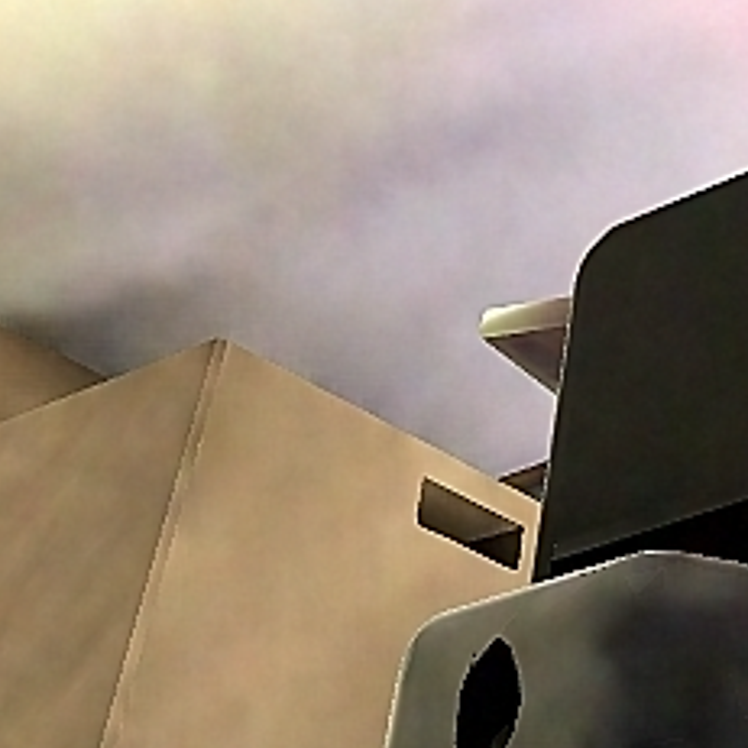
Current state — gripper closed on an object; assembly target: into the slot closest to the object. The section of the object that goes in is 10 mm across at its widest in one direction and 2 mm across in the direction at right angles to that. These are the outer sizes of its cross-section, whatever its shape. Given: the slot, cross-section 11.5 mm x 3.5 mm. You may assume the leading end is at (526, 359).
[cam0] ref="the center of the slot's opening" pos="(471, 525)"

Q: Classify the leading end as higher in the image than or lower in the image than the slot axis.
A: higher
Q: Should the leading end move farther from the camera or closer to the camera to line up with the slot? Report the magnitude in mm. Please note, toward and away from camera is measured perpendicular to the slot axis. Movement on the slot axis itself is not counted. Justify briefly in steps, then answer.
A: Leading end at (526, 359), slot at (471, 525)
Gap along the axis ≈ 16.5 mm
Pushed straight in, it lands at (360, 415)
Its miss has a component of 87.1 px closer to the camera
Scale that way ≈ 9.54 px/mm
Offset = 87.1 / 9.54 = 9.1 mm
Final answer: farther, 9.1 mm
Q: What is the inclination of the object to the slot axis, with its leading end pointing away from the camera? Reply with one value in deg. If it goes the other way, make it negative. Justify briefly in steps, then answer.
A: If it were straight, the object would be seen about 50° from end-on
It's seen about 48° from end-on
Its rear end leans 50 - 48 = 2° closer to the camera, so its leading end points farther from the camera
Final answer: +2
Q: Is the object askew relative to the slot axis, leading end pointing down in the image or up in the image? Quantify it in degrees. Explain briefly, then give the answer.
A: Leading end at (526, 359)
10 mm back along its center line: (637, 343)
If it were straight, that would be at (637, 321)
The difference has a component of 21.2 px down in the image
At about 15.51 px/mm, that's 21.2 / 15.51 = 1.4 mm
Its rear end leans asin(1.4 / 10) = 8° that way, so its leading end points up in the image
Final answer: up, 8 degrees
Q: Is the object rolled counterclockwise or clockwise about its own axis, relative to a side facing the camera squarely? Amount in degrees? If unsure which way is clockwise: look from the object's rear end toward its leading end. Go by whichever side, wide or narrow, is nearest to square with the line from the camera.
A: clockwise, 33 degrees
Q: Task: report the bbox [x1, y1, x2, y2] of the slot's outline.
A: [415, 476, 523, 572]
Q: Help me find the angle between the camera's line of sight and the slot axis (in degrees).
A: 48 degrees
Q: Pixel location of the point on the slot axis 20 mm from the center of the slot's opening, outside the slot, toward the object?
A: (675, 466)
